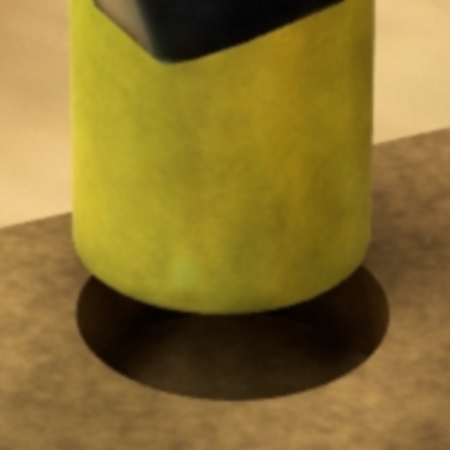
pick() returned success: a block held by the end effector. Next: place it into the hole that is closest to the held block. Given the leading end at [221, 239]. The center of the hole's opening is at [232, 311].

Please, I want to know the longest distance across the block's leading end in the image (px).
297 px
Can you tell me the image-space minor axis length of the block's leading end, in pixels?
154 px
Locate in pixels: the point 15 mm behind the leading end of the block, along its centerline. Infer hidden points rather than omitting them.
[222, 138]
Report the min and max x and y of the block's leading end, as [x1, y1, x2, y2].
[72, 164, 370, 318]
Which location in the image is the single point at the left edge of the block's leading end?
[72, 238]
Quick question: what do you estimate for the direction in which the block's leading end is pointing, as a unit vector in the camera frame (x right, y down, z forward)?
[-0.01, 0.85, 0.53]
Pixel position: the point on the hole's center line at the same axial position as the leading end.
[233, 295]
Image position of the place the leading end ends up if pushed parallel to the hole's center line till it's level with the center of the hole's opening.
[221, 254]
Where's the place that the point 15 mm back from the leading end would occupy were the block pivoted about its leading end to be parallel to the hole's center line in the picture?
[222, 139]
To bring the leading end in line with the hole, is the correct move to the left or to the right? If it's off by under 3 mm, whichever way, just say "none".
none
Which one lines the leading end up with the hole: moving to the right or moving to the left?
Right
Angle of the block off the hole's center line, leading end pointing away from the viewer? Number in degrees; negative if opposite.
-2
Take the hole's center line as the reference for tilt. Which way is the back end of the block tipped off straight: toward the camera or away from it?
The back end is tipped away from the camera.
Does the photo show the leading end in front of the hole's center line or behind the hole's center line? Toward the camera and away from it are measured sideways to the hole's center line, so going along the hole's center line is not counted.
Behind
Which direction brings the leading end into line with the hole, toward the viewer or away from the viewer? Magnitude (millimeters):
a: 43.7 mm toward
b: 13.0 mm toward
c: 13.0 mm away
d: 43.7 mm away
b
